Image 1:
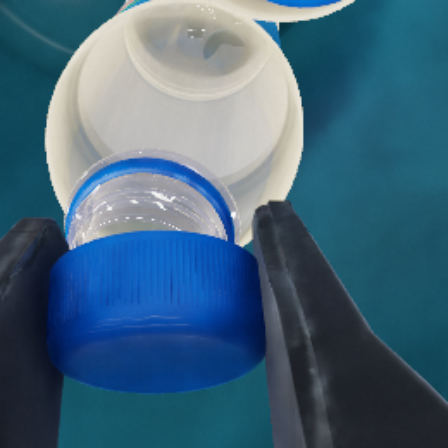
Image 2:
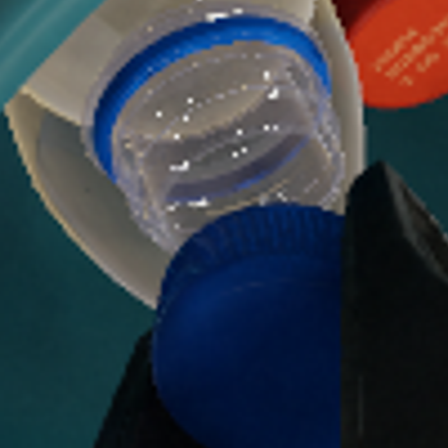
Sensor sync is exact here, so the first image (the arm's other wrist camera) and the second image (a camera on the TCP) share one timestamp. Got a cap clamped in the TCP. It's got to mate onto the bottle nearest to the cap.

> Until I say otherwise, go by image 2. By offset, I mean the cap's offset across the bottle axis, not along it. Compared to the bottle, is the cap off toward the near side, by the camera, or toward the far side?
Toward the far side, 8.4 mm.
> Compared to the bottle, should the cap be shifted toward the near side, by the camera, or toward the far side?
Toward the near side, 8.4 mm.
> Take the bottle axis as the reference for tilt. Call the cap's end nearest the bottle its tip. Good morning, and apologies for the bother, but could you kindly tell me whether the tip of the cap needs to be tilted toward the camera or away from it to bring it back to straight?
Toward
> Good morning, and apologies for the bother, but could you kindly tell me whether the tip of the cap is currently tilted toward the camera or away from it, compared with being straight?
Away
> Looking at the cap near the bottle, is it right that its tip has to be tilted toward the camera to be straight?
Yes
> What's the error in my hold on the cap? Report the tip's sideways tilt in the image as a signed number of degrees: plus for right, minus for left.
16°
